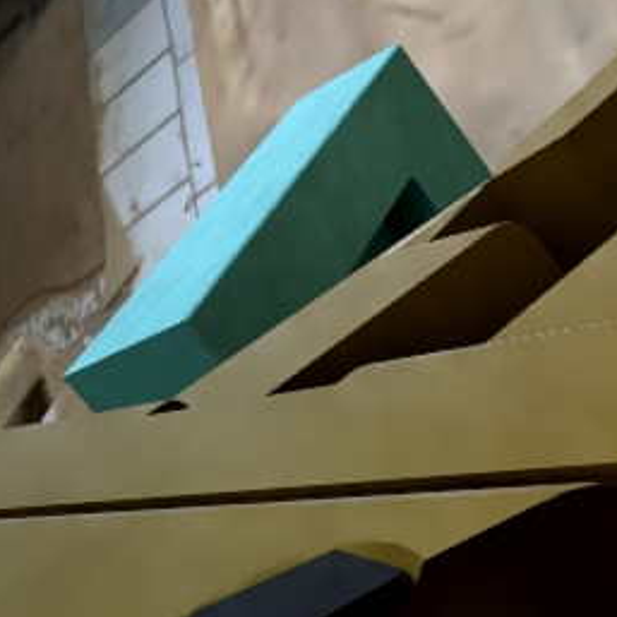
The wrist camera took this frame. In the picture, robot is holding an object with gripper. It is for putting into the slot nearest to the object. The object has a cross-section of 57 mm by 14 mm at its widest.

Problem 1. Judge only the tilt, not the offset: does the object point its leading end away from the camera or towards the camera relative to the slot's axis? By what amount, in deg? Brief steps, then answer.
If it were straight, the object would be seen about 57° from end-on
It's seen about 48° from end-on
Its back end leans 57 - 48 = 9° towards the camera, so its leading end points away from the camera
Answer: away, 9 degrees
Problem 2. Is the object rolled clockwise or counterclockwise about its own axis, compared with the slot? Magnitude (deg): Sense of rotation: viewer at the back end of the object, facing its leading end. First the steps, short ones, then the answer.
Across its leading end, its midline runs from (435,215) to (464,276)
Matched to the slot, that would run from (431,219) to (468,272)
So it's rolled about 13° clockwise
Answer: clockwise, 13 degrees
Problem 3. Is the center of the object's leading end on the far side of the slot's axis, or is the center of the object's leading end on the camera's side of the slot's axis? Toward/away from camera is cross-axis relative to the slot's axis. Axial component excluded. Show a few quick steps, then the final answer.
Leading end at (450,246), slot at (388,267)
Gap along the axis ≈ 24.4 mm
Pushed straight in, it lands at (363,284)
Its miss has a component of 29.6 px towards the camera
Scale that way ≈ 2.73 px/mm
Offset = 29.6 / 2.73 = 10.8 mm
Answer: camera's side
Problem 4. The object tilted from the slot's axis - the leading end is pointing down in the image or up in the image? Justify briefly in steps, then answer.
Leading end at (450,246)
10 mm back along its center line: (485,236)
If it were straight, that would be at (488,229)
The difference has a component of 5.5 px down in the image
At about 5.01 px/mm, that's 5.5 / 5.01 = 1.1 mm
Its back end leans asin(1.1 / 10) = 6° that way, so its leading end points up in the image
Answer: up
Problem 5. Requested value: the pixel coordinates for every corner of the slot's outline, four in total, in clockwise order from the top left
(412,174), (447,222), (361,374), (318,321)
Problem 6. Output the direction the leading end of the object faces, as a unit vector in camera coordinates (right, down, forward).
[-0.69, 0.18, 0.70]
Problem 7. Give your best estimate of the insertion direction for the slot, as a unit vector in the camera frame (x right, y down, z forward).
[-0.75, 0.33, 0.57]
